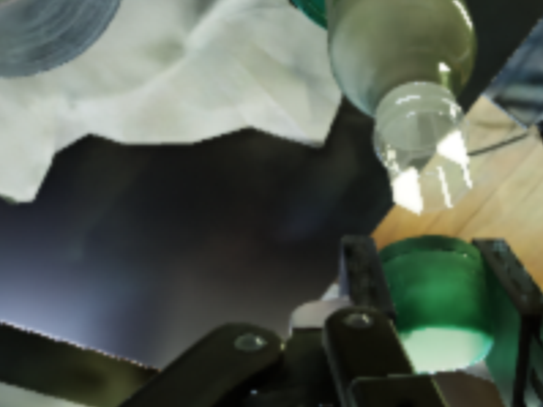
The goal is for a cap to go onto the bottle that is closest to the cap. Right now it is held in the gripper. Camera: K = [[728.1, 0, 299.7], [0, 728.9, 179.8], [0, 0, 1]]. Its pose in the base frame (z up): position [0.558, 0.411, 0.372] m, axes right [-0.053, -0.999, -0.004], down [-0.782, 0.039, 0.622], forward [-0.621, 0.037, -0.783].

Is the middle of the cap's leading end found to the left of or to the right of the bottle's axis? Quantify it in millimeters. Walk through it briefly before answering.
Leading end at [424, 264], bottle at [430, 182]
Gap along the axis ≈ 25.2 mm
Pushed straight on, it lands at [411, 193]
Its miss has a component of 20.9 px to the left
Scale that way ≈ 4.04 px/mm
Offset = 20.9 / 4.04 = 5.2 mm
So: left, 5.2 mm
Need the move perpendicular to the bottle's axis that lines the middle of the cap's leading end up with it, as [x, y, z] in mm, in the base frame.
[3.1, -4.7, 0.0]
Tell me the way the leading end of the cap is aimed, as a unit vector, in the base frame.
[0.26, -0.01, -0.97]
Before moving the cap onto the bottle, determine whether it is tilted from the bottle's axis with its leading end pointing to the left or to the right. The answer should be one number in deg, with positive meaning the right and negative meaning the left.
3
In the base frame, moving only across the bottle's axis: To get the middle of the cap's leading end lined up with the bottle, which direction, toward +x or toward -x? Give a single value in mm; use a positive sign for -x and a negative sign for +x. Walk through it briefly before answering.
Move to the right ≈ 5.2 mm, along [0.20, -0.98, 0.00]
Move further from the camera ≈ -2.2 mm, along [-0.98, -0.20, 0.00]
x: 5.2 × 0.2 + -2.2 × -0.98 = 3.2 mm
So: -3.2
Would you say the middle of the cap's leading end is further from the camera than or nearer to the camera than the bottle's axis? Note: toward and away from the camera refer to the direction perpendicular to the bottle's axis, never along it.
further
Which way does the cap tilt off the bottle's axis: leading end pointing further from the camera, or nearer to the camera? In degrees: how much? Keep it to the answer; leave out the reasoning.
nearer, 15 degrees
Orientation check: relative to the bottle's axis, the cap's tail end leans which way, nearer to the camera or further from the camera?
further
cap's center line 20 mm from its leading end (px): [434, 347]
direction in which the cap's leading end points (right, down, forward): [0.00, -0.80, 0.60]
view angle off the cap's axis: 61 degrees
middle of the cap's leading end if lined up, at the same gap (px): [446, 253]
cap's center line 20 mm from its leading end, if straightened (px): [437, 334]
